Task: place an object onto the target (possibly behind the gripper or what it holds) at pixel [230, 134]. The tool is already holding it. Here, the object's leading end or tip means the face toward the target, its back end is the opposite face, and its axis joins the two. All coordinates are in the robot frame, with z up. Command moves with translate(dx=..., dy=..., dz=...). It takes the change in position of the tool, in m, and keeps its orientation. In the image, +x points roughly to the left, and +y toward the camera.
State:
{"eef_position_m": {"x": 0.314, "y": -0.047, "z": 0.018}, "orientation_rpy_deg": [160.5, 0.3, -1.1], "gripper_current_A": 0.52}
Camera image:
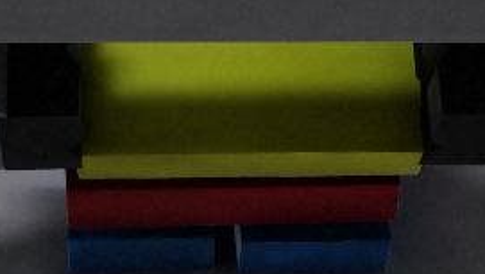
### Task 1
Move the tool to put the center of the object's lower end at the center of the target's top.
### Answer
translate(dx=0.002, dy=-0.001, dz=-0.005)
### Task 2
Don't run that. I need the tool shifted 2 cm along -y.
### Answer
translate(dx=0.000, dy=-0.020, dz=0.000)
